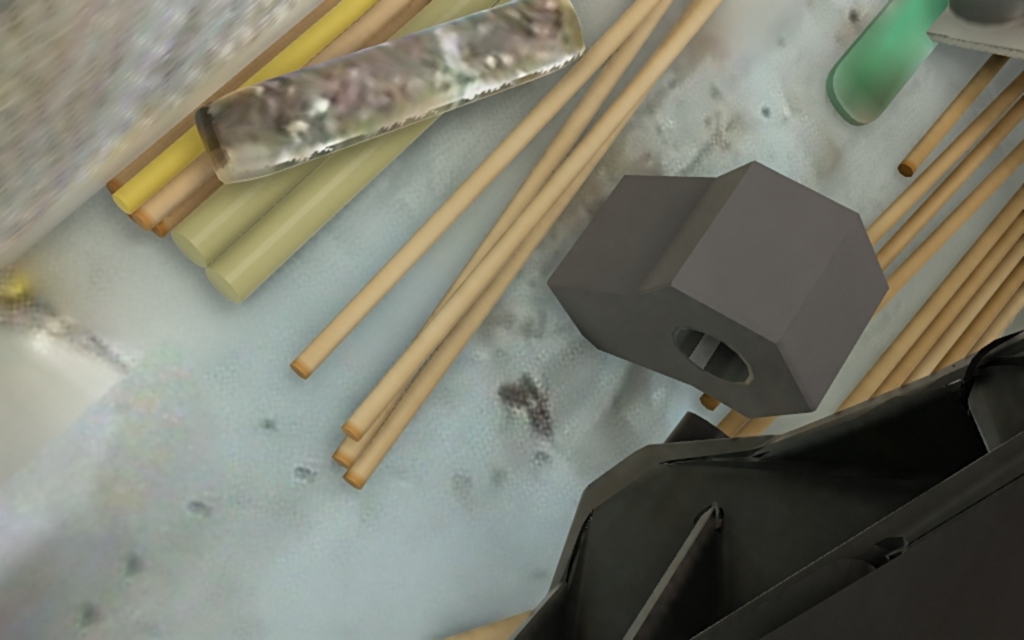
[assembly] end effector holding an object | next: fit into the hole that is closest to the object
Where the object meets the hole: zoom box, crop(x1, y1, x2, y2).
crop(570, 260, 870, 560)
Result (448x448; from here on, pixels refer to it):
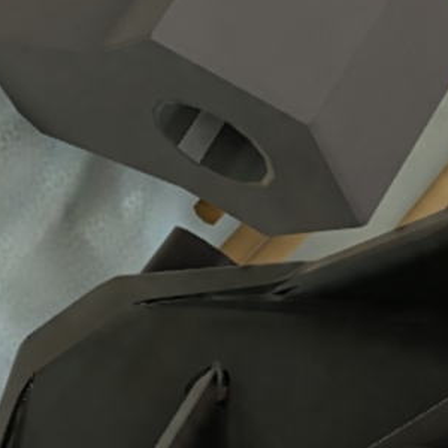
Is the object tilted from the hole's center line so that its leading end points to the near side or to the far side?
near side
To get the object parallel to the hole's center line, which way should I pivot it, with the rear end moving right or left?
right
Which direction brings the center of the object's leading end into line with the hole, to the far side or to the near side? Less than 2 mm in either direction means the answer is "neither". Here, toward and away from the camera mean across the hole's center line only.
far side
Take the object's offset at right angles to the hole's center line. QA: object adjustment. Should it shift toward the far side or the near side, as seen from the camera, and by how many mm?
Far side, 8.6 mm
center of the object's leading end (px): [220, 261]
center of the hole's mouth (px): [212, 143]
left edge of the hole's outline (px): [158, 109]
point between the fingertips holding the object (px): [184, 313]
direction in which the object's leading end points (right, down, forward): [0.62, -0.78, 0.12]
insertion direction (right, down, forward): [0.56, -0.76, 0.33]
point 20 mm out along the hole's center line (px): [107, 305]
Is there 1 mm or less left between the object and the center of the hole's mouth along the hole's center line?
no
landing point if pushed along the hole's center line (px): [290, 149]
